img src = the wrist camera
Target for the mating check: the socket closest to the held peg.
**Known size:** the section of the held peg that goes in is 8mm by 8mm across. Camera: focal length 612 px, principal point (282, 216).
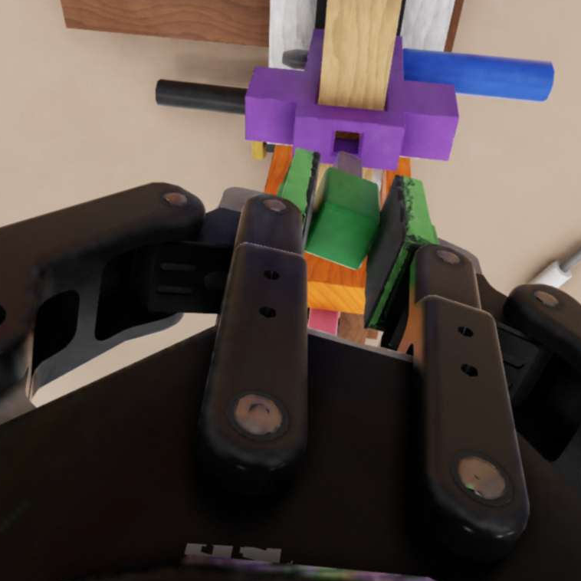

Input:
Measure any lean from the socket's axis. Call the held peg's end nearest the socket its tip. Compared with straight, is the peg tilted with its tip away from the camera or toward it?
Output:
It's tilted with its tip away from the camera.
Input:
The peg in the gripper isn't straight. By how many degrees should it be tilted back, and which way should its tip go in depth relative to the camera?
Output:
13.8°, tip toward the camera
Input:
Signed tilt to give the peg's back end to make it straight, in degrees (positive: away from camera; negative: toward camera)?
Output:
+13.8°
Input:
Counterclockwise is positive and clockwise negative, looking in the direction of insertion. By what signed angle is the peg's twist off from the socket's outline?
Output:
-15.7°
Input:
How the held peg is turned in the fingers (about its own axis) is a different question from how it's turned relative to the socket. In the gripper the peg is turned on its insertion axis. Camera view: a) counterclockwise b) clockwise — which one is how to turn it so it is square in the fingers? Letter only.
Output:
a
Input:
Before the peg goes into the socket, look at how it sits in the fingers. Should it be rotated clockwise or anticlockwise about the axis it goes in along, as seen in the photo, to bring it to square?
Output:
It should be rotated anticlockwise.
